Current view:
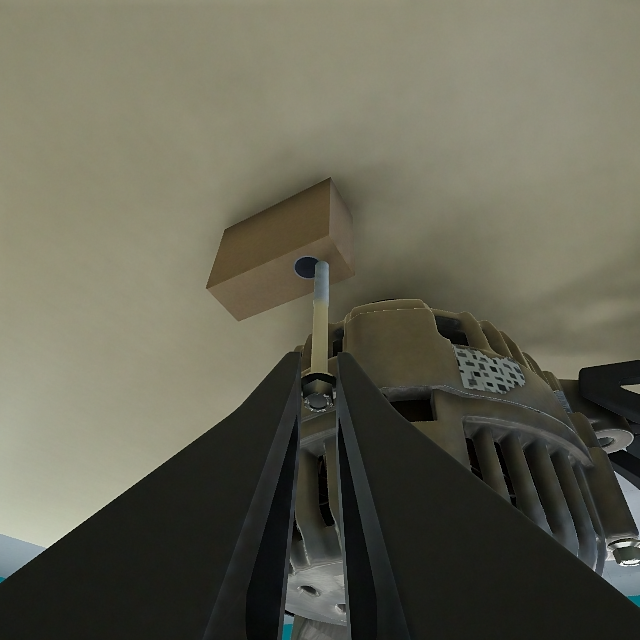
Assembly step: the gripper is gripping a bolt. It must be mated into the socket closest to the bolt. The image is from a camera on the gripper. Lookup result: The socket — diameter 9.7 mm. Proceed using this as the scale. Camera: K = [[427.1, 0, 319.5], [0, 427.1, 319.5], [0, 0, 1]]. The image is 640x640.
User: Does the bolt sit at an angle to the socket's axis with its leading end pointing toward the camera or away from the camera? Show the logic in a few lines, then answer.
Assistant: If it were straight, the bolt would be seen about 38° from end-on
It's seen about 30° from end-on
Its back end leans 38 - 30 = 8° toward the camera, so its leading end points away from the camera
Final answer: Away

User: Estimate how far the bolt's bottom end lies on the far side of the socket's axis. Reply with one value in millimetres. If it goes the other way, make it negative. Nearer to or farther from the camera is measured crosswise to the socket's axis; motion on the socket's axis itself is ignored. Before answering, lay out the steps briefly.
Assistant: Leading end at (322, 265), socket at (308, 267)
Gap along the axis ≈ 1.4 mm
Pushed straight in, it lands at (322, 263)
Its miss has a component of 5.3 px toward the camera
Scale that way ≈ 2.2 px/mm
Offset = 5.3 / 2.2 = 2.4 mm
Final answer: -2.4
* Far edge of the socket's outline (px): (307, 278)
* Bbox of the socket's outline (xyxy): [294, 256, 321, 278]
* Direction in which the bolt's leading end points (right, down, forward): [0.02, -0.61, 0.79]
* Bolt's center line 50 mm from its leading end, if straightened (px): (317, 380)
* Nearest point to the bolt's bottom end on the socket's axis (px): (308, 270)
